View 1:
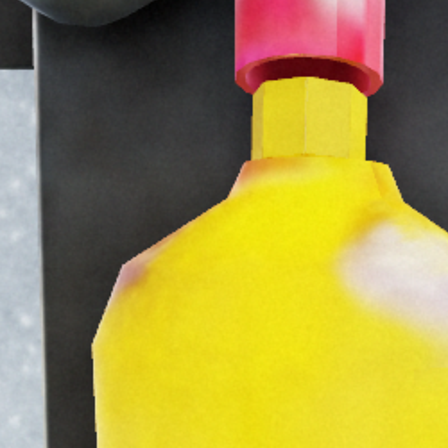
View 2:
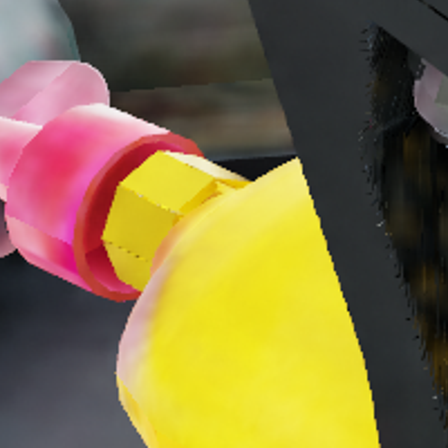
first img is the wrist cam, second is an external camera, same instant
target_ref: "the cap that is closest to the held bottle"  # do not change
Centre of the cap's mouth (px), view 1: [308, 81]
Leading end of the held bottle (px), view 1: [309, 97]
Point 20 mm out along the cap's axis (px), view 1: [303, 231]
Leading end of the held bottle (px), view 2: [158, 217]
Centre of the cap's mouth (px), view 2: [142, 217]
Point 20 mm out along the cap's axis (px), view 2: [269, 279]
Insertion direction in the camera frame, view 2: [-0.63, -0.35, 0.70]
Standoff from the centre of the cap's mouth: 2 mm
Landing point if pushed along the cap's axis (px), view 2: [144, 211]
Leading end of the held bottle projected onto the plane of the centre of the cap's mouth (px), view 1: [310, 80]
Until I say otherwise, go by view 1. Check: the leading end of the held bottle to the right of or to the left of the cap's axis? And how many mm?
0 mm
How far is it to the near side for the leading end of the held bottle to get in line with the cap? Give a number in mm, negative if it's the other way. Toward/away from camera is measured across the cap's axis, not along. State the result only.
-1
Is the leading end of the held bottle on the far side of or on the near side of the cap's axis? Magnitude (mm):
Near side, 1 mm
